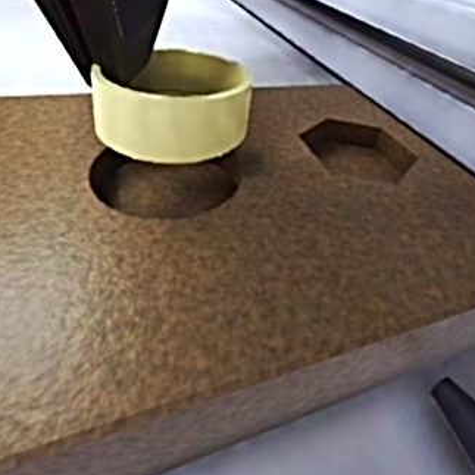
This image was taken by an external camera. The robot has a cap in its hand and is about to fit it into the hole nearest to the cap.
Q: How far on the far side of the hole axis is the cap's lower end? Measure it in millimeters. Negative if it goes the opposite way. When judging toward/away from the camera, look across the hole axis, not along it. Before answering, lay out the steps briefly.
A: Leading end at (174, 127), hole at (169, 167)
Gap along the axis ≈ 9.2 mm
Pushed straight in, it lands at (174, 162)
Its miss has a component of 5.0 px further from the camera
Scale that way ≈ 2.59 px/mm
Offset = 5.0 / 2.59 = 1.9 mm
Final answer: 1.9
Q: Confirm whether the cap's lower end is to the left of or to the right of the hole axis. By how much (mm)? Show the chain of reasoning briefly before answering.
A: Leading end at (174, 127), hole at (169, 167)
Gap along the axis ≈ 9.2 mm
Pushed straight in, it lands at (174, 162)
Its miss has a component of 4.6 px to the right
Scale that way ≈ 4.55 px/mm
Offset = 4.6 / 4.55 = 1.0 mm
Final answer: right, 1.0 mm
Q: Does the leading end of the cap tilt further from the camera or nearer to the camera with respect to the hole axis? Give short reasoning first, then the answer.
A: If it were straight, the cap would be seen about 60° from end-on
It's seen about 62° from end-on
Its top leans 62 - 60 = 2° further from the camera, so its leading end points nearer to the camera
Final answer: nearer
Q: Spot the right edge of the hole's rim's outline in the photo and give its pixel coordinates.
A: (242, 165)
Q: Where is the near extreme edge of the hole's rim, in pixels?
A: (168, 219)
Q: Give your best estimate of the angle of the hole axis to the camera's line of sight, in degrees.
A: 54°
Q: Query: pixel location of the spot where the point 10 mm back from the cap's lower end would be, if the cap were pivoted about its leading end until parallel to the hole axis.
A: (174, 84)
